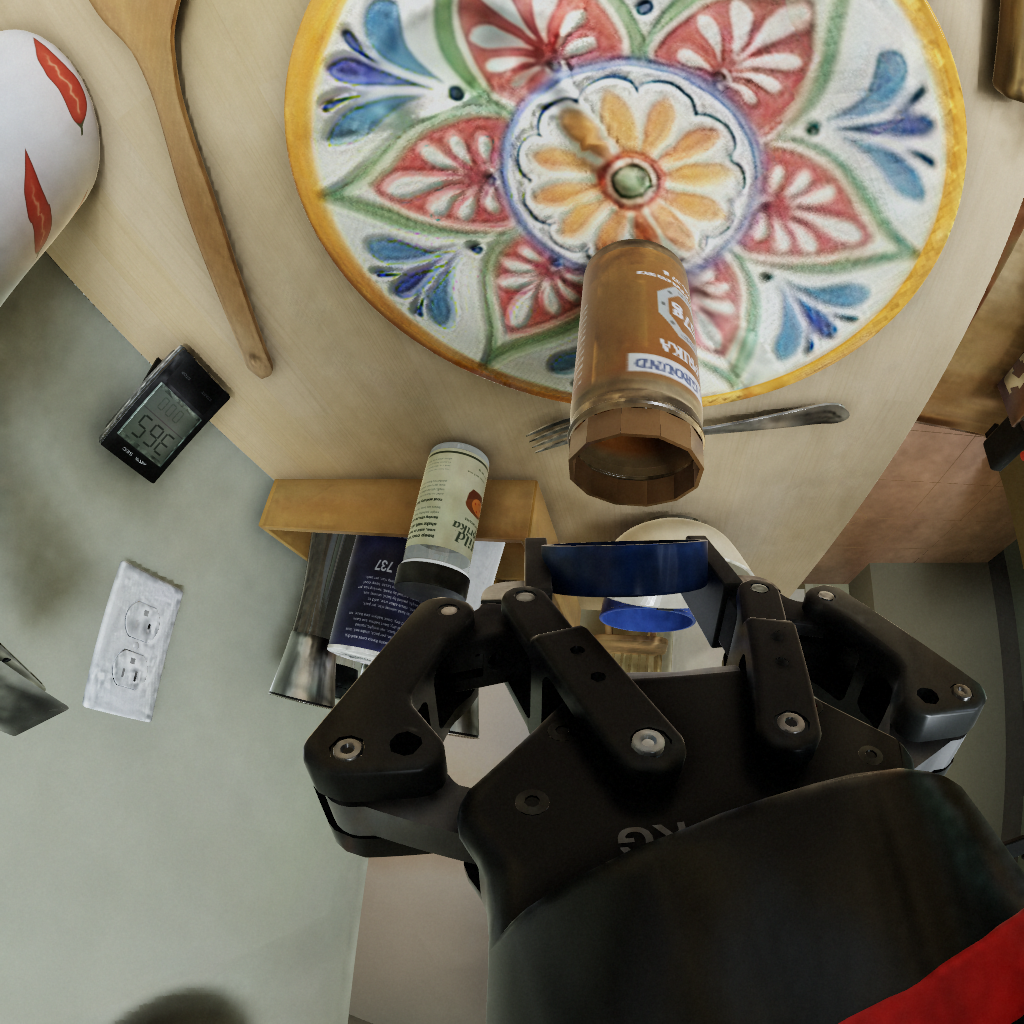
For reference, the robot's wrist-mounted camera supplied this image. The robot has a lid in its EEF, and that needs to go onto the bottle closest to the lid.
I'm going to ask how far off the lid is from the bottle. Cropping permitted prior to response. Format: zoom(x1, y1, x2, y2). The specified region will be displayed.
zoom(440, 360, 700, 620)
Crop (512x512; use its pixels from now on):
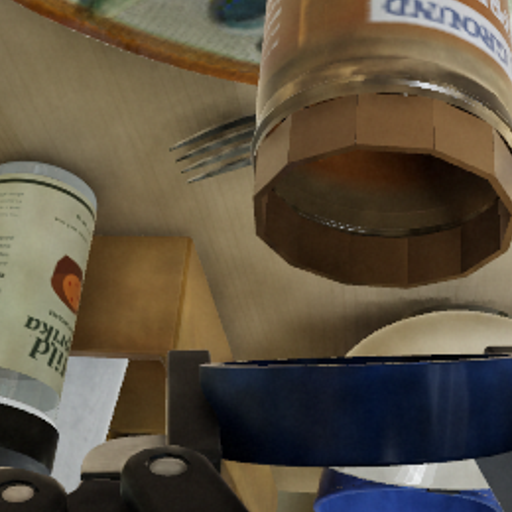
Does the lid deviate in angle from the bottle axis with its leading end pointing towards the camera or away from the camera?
towards
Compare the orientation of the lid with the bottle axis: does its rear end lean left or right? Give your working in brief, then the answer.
Leading end at (363, 359)
10 mm back along its center line: (364, 424)
If it were straight, that would be at (359, 420)
The difference has a component of 5.3 px right
At about 6.52 px/mm, that's 5.3 / 6.52 = 0.8 mm
Its rear end leans asin(0.8 / 10) = 5° that way, so its leading end points left
Answer: right
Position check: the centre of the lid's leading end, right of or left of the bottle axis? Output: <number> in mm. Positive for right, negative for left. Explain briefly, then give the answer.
Leading end at (363, 359), bottle at (384, 226)
Gap along the axis ≈ 23.9 mm
Pushed straight on, it lands at (369, 226)
Its miss has a component of 14.9 px left
Scale that way ≈ 6.03 px/mm
Offset = 14.9 / 6.03 = 2.5 mm
Answer: -2.5
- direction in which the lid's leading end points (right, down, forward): [-0.03, -1.00, 0.04]
